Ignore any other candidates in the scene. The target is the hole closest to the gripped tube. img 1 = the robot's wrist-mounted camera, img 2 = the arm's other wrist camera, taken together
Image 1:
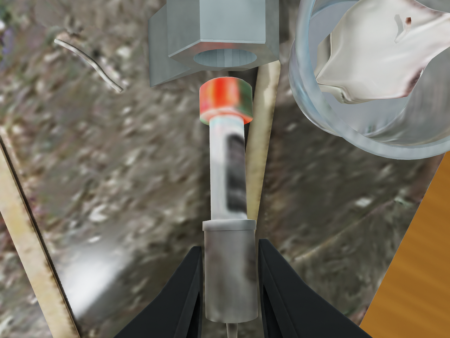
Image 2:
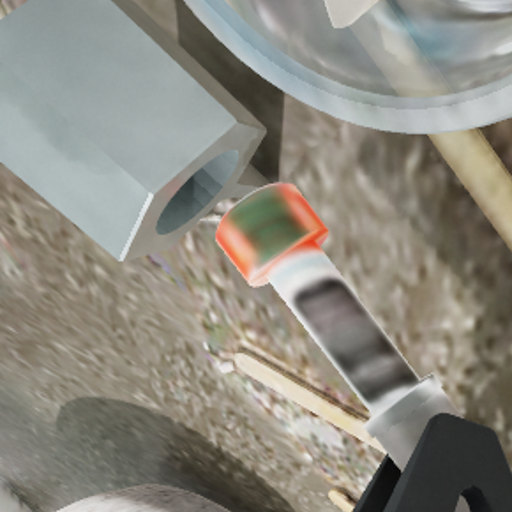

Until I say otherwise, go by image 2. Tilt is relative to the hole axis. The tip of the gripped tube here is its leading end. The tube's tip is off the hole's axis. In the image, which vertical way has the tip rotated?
Up
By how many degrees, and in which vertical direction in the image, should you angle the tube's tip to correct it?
10° down
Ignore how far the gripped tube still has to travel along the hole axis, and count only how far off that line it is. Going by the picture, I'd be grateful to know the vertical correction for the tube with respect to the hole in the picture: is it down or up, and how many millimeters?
Down, 5.0 mm
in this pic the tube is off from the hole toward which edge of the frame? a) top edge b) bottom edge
a
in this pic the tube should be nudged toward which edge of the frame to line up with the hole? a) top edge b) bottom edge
b
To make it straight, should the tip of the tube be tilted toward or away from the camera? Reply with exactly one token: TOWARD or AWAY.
TOWARD
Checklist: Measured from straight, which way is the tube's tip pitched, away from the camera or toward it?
The tip is pitched 9° away from the camera.
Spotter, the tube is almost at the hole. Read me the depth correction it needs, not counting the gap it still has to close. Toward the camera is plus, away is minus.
+3.7 mm
